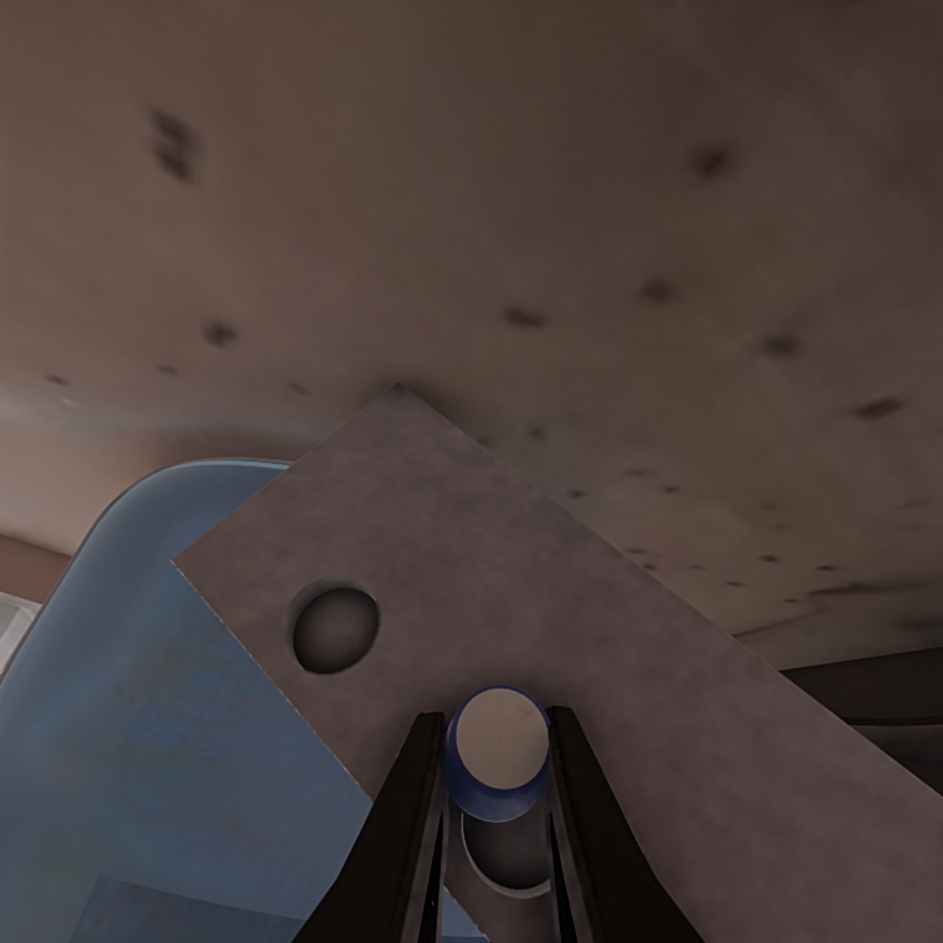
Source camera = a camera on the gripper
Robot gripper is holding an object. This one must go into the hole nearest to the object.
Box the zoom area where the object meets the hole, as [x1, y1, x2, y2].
[310, 523, 730, 943]
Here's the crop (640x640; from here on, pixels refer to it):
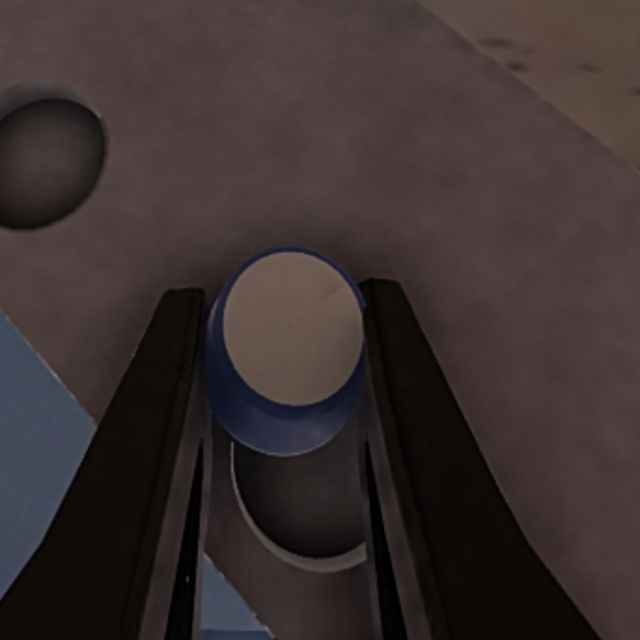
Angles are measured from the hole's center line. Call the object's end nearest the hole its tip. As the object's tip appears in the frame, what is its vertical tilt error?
Tip tilted down
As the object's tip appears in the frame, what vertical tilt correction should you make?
Tip tilted up
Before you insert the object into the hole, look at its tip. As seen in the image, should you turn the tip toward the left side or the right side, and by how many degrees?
The right side, 4 degrees
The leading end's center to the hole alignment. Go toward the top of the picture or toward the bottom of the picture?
Down
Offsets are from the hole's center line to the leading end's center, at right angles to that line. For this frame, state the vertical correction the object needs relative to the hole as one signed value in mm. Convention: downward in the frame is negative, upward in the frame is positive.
-11.0 mm
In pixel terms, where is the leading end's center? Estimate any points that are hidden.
(280, 358)
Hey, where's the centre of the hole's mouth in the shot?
(319, 458)
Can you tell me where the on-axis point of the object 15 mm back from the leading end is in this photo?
(292, 325)
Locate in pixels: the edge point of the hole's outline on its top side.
(316, 357)
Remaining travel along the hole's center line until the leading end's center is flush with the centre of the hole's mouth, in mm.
Can't tell exactly when looking along the axis: roughly 7 to 20 mm. A look from the side would help.
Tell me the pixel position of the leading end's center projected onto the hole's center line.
(330, 468)
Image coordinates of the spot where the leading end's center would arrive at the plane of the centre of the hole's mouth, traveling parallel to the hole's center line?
(277, 363)
